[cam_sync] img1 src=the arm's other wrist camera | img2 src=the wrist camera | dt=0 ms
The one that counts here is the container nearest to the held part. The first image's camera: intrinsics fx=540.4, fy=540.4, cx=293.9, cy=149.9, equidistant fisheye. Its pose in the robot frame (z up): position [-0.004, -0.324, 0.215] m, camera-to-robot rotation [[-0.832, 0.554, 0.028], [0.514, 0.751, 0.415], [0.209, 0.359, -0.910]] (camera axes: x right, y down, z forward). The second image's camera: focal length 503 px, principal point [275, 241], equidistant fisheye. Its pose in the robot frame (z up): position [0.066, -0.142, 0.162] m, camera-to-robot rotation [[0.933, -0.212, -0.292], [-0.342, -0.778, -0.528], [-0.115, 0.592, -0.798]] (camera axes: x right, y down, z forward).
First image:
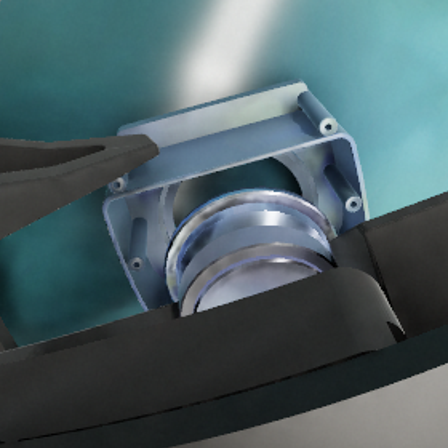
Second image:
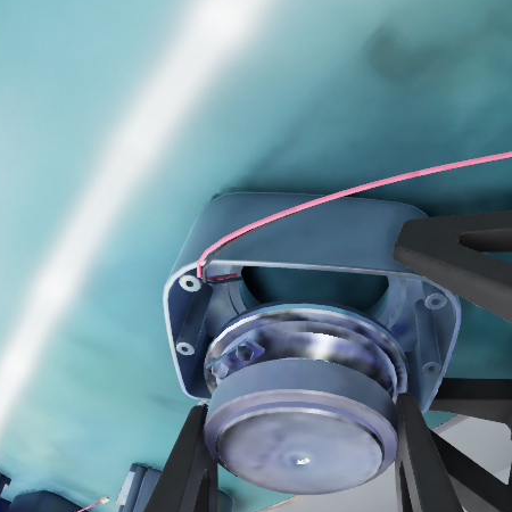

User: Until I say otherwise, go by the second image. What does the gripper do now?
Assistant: It's lined up and straight, so slide it straight in.
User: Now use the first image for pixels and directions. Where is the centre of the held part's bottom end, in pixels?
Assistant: [252, 263]
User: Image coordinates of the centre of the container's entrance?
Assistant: [248, 248]
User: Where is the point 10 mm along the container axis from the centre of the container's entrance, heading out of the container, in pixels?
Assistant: [253, 265]
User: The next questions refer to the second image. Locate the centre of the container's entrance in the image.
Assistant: [308, 349]
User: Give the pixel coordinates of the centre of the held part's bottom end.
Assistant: [306, 373]
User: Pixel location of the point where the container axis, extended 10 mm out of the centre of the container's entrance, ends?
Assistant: [306, 378]
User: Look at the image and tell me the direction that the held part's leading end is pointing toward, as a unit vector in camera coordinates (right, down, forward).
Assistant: [0.11, -0.56, 0.82]
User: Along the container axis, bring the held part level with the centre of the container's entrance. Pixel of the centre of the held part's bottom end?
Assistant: [308, 349]
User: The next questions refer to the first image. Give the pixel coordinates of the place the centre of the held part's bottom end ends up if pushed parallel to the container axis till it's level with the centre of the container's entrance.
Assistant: [248, 248]
